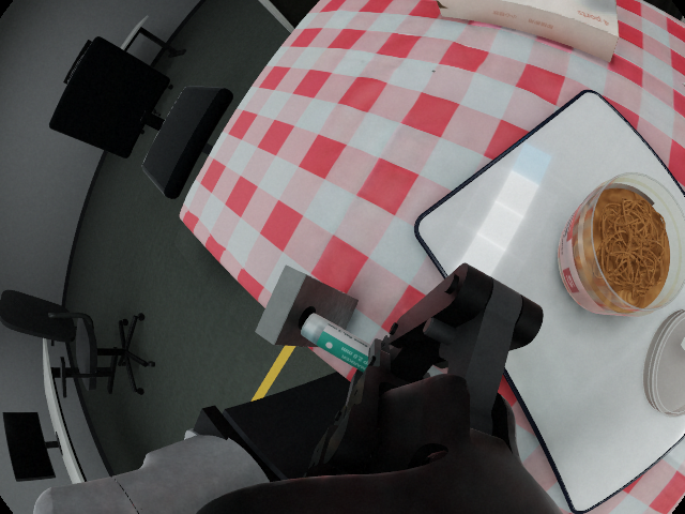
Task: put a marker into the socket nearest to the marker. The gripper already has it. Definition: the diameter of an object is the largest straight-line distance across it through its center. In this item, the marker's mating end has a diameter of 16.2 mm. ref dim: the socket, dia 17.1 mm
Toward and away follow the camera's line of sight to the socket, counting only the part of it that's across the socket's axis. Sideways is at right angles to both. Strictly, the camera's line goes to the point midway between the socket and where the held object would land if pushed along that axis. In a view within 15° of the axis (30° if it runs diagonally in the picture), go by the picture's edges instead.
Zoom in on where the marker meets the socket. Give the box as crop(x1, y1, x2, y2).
crop(260, 270, 400, 410)
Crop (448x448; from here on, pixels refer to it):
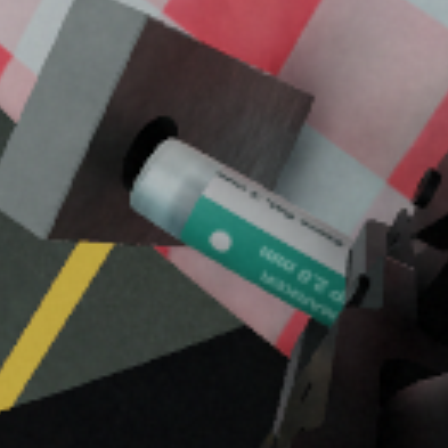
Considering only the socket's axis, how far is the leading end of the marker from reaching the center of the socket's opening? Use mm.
5.6 mm
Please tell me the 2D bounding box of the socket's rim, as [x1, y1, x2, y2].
[121, 115, 177, 194]
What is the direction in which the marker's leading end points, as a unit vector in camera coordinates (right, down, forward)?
[-0.86, -0.46, 0.21]
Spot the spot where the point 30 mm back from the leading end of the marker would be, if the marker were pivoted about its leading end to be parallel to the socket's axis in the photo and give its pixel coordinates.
(282, 243)
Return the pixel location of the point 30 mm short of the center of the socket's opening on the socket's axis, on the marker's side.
(276, 223)
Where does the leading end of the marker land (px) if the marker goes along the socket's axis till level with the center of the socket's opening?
(126, 157)
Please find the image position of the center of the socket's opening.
(150, 155)
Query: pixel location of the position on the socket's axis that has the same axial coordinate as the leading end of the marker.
(172, 167)
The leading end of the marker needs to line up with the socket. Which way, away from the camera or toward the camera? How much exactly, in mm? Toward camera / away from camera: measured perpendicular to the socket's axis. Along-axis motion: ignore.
Away, 7.6 mm
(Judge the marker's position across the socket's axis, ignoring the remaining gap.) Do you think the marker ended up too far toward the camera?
Yes
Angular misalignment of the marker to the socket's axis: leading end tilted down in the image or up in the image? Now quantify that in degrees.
Up, 2 degrees
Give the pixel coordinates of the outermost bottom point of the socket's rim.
(129, 192)
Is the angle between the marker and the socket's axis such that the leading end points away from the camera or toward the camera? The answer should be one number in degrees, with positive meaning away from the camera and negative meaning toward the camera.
-18
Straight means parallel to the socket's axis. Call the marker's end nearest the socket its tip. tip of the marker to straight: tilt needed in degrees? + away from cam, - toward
+18°
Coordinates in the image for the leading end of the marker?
(148, 170)
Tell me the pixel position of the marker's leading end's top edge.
(169, 135)
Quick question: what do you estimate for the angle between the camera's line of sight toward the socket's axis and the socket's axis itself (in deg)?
60 degrees
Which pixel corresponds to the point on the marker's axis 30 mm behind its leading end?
(288, 252)
